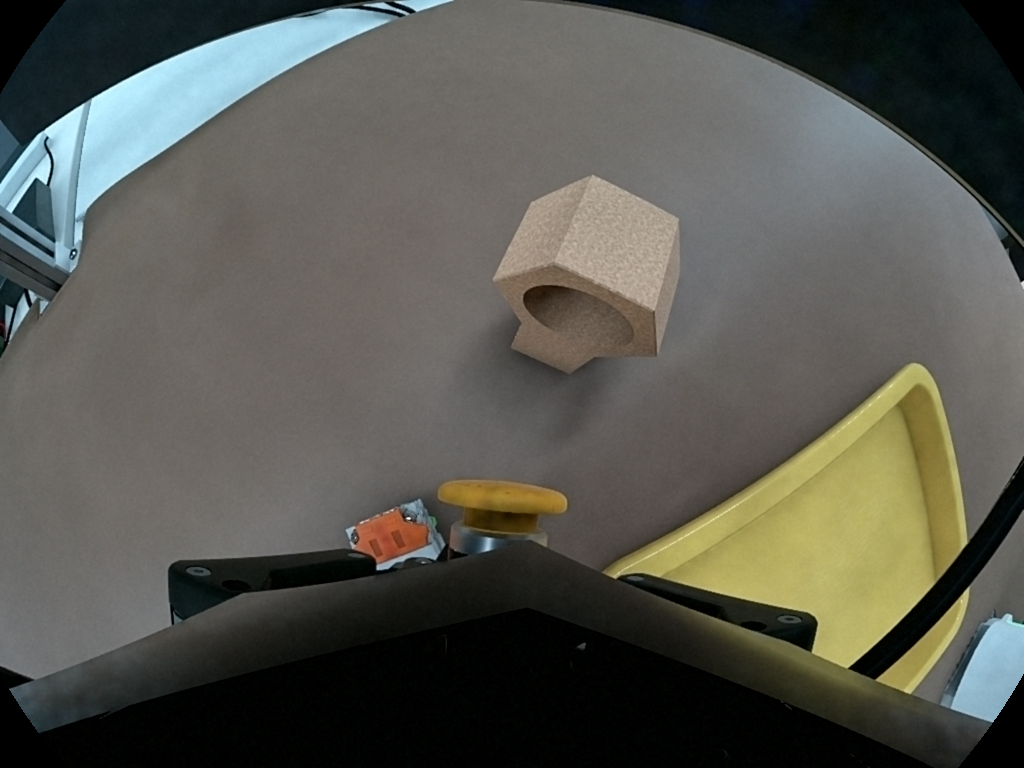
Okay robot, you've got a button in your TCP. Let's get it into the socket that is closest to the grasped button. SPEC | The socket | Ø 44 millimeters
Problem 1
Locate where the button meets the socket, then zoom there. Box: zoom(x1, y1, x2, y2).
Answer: zoom(340, 150, 820, 630)
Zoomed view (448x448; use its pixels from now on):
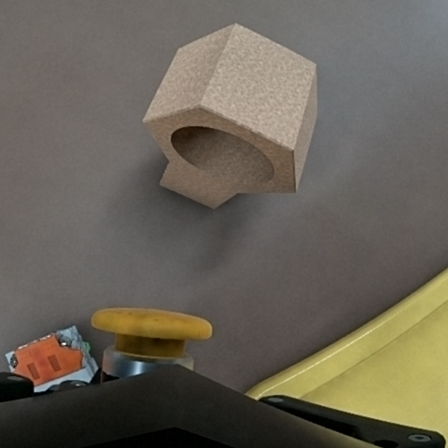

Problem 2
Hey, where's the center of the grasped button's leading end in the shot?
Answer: [153, 309]

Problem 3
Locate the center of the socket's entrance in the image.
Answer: [221, 157]

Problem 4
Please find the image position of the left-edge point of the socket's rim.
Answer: [170, 138]

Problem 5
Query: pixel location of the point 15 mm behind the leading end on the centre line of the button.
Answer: [148, 354]

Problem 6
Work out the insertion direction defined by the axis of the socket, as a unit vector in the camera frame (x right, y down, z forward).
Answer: [0.38, -0.90, 0.22]

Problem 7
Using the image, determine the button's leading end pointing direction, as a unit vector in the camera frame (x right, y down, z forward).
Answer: [0.09, -0.97, 0.22]

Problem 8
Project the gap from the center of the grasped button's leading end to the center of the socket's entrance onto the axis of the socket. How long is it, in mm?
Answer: 64.6 mm

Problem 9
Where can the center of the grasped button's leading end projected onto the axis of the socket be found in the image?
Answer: [160, 311]

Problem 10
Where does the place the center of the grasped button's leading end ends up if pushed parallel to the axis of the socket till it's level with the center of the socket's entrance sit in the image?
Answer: [220, 141]

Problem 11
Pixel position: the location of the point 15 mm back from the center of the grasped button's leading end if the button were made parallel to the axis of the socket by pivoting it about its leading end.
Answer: [135, 350]

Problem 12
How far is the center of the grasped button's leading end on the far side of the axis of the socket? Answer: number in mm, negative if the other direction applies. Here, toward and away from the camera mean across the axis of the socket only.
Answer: -13.7

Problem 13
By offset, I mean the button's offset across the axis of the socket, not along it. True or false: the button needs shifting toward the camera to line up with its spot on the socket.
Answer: False

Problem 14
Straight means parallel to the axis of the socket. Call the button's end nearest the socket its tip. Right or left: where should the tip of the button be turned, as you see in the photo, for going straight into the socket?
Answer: right

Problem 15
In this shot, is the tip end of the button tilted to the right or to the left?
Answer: It's tilted to the left.

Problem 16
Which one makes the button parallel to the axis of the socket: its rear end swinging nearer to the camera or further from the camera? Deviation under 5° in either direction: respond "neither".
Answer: neither
